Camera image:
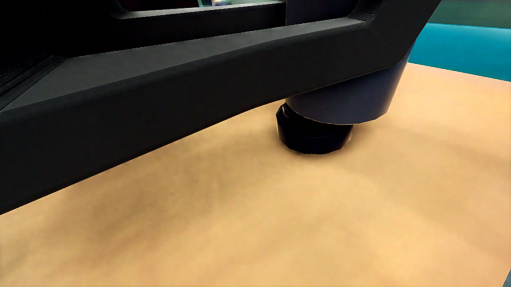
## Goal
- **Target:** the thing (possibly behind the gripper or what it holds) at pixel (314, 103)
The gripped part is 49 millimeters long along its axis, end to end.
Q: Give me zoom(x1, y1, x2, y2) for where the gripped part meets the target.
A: zoom(230, 0, 450, 220)
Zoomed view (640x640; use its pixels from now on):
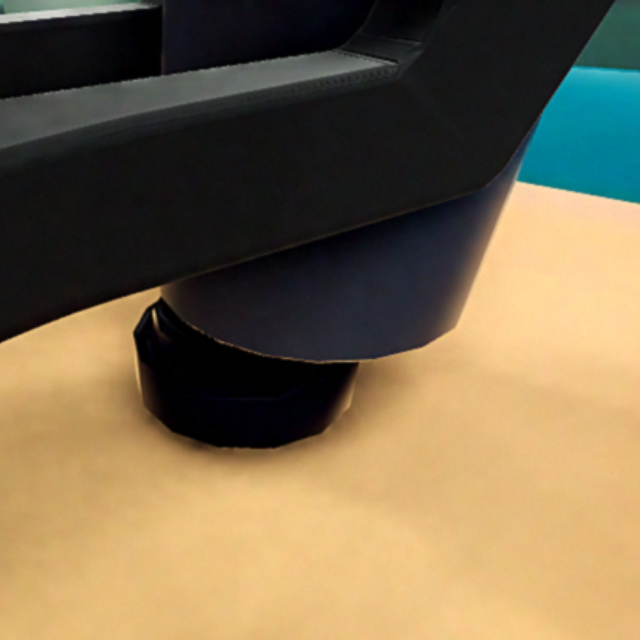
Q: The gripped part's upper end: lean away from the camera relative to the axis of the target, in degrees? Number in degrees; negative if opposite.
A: +2
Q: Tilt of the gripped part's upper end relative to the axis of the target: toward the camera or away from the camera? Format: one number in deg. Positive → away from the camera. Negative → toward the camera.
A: +2
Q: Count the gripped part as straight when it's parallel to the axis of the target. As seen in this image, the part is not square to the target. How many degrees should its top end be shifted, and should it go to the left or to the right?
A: 3 degrees, to the left
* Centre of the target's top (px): (244, 302)
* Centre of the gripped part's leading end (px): (301, 284)
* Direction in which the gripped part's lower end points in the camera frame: [0.07, 0.77, 0.64]
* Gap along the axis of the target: 2 mm
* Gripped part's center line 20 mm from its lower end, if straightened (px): (327, 76)
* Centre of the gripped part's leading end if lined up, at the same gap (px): (245, 289)
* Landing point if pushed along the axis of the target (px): (300, 297)
